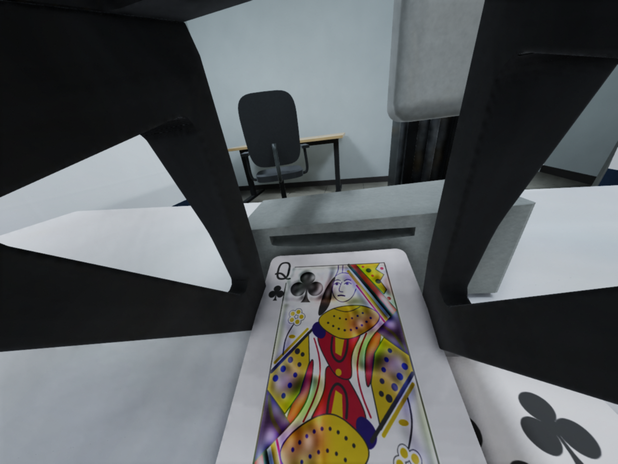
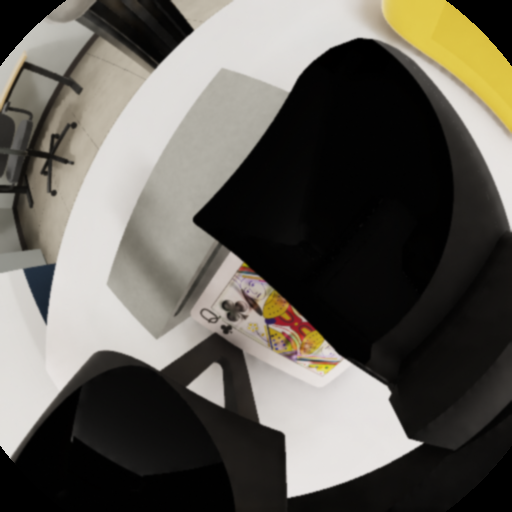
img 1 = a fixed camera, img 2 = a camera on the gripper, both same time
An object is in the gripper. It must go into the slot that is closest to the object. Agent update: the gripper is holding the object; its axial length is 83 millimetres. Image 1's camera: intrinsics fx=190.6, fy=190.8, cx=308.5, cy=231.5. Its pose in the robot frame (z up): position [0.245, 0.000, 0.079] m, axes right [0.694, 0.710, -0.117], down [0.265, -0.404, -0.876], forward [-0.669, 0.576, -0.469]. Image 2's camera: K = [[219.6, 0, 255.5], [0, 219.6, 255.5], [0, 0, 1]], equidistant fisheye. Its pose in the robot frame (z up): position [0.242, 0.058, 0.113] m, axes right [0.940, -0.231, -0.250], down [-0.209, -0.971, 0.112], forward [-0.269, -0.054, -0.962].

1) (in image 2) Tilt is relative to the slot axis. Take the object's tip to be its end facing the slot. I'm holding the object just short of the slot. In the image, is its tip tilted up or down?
Down
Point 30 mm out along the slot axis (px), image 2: (269,312)
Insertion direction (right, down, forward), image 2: [-0.79, -0.60, 0.13]
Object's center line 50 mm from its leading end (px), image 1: (340,417)
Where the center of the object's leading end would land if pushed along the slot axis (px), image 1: (334,248)
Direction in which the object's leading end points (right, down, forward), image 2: [-0.82, -0.57, -0.10]
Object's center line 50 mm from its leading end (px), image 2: (310,331)
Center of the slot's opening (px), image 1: (339,238)
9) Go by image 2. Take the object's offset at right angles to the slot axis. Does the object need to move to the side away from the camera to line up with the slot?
No
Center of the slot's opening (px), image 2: (208,263)
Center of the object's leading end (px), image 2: (217,271)
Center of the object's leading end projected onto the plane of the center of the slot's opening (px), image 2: (210,266)
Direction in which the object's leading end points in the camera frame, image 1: [0.07, -0.68, 0.73]
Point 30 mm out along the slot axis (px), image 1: (344,291)
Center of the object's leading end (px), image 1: (334,252)
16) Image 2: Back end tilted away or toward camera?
away
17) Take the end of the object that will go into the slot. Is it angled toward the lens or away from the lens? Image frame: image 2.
Toward the lens
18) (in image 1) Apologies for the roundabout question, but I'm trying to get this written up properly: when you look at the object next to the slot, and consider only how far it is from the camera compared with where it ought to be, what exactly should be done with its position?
Move it closer to the camera
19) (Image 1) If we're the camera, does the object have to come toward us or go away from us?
toward us
